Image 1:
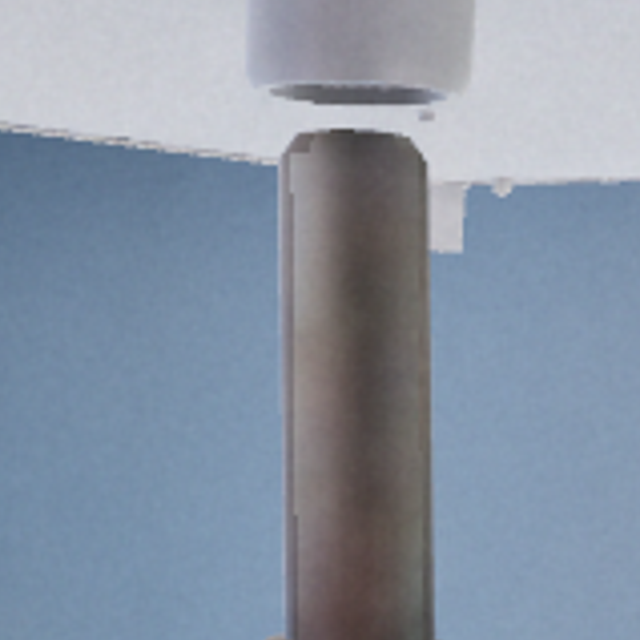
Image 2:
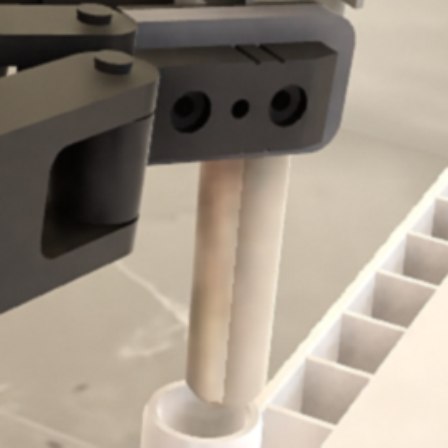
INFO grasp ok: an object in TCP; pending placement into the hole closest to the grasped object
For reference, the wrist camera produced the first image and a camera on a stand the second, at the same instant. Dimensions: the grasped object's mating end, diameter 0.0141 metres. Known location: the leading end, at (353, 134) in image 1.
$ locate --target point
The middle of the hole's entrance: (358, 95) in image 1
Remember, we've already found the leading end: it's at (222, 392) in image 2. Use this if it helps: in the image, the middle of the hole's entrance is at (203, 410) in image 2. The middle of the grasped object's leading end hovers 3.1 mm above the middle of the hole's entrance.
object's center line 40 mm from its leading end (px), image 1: (344, 564)
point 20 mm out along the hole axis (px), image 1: (352, 321)
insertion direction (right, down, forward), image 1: [0.03, -0.99, -0.15]
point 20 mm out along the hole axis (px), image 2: (212, 308)
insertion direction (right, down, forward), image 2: [-0.06, 0.90, 0.43]
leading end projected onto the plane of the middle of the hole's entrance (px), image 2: (221, 407)
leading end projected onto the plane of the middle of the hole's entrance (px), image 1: (354, 99)

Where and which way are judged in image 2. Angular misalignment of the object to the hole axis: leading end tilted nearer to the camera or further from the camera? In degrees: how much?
nearer, 0.5°

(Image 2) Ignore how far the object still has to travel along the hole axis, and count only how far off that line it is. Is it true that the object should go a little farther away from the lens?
No

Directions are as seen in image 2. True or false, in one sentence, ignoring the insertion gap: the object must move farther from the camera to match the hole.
False, it must not move farther from the camera.

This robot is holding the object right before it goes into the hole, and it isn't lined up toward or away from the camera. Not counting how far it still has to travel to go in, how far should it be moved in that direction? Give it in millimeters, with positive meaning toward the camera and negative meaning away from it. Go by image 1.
+3 mm

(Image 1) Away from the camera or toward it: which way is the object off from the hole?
away
